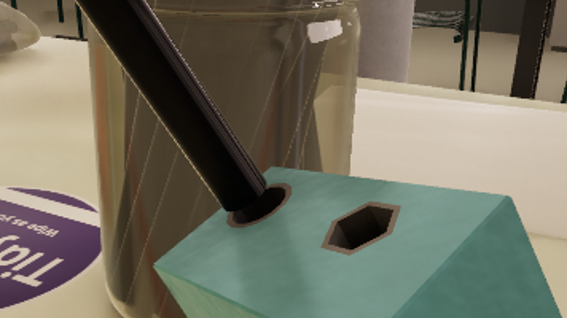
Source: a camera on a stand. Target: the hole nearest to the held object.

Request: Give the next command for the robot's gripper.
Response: Swing the held object's rear end 4 degrees to the right and 3 degrees away from the viewer, pivoting on its leading end. Shift the held object 1.6 mm to the right and 1.5 mm toward the viewer. Then slide it straight in.

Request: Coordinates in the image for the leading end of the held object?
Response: (244, 194)

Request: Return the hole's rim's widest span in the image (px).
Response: 60

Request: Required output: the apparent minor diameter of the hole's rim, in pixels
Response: 24

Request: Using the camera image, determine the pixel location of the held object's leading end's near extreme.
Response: (250, 204)

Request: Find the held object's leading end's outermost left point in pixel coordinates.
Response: (223, 209)

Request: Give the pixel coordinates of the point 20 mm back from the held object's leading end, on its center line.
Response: (196, 124)

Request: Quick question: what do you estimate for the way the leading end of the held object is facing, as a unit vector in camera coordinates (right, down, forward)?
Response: [0.51, 0.77, 0.39]

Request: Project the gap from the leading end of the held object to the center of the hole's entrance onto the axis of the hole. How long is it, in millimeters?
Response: 3.2 mm

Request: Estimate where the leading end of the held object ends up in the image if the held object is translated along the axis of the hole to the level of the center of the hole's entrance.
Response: (251, 206)

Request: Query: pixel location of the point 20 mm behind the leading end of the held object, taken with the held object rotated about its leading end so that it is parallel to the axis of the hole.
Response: (200, 120)

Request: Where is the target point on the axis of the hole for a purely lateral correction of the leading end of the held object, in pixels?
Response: (252, 193)

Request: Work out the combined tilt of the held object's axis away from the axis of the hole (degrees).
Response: 4

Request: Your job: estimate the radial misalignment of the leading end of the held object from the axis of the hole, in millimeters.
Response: 2.2
